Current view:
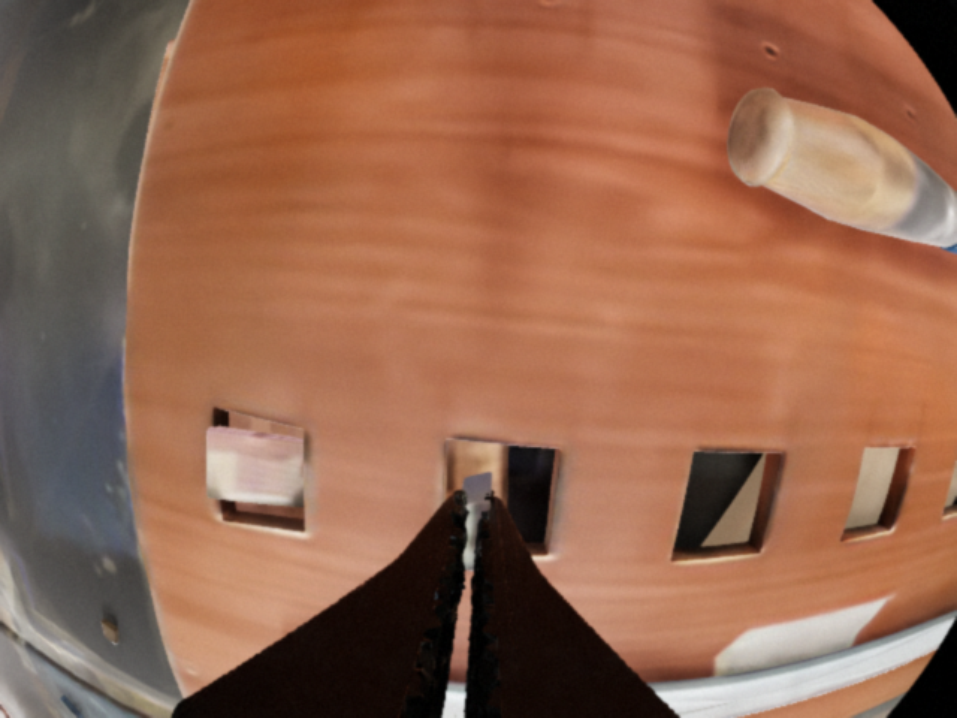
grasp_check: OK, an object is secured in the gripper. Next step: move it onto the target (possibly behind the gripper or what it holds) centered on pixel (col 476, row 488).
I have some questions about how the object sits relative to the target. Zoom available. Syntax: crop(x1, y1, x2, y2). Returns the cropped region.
crop(350, 360, 630, 640)
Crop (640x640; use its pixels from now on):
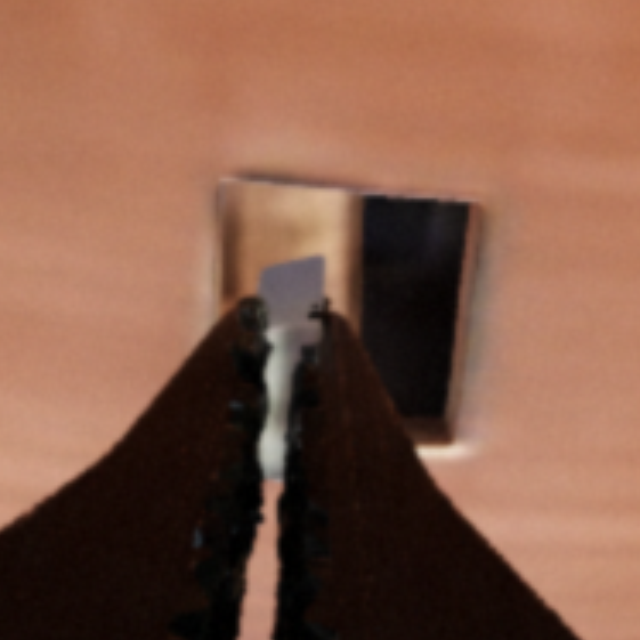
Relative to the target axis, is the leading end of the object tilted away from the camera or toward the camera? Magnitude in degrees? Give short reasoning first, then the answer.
Leading end at (286, 329)
10 mm back along its center line: (280, 390)
If it were straight, that would be at (282, 371)
The difference has a component of 19.7 px away from the camera
At about 9.71 px/mm, that's 19.7 / 9.71 = 2.0 mm
Its back end leans asin(2.0 / 10) = 12° that way, so its leading end points toward the camera
Final answer: Toward, 12°
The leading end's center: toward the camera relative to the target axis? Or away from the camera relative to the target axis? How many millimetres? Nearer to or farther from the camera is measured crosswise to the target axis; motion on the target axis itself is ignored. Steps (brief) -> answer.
Leading end at (286, 329), target at (288, 293)
Gap along the axis ≈ 29.9 mm
Pushed straight on, it lands at (295, 237)
Its miss has a component of 56.1 px toward the camera
Scale that way ≈ 7.32 px/mm
Offset = 56.1 / 7.32 = 7.7 mm
Final answer: Toward, 7.7 mm
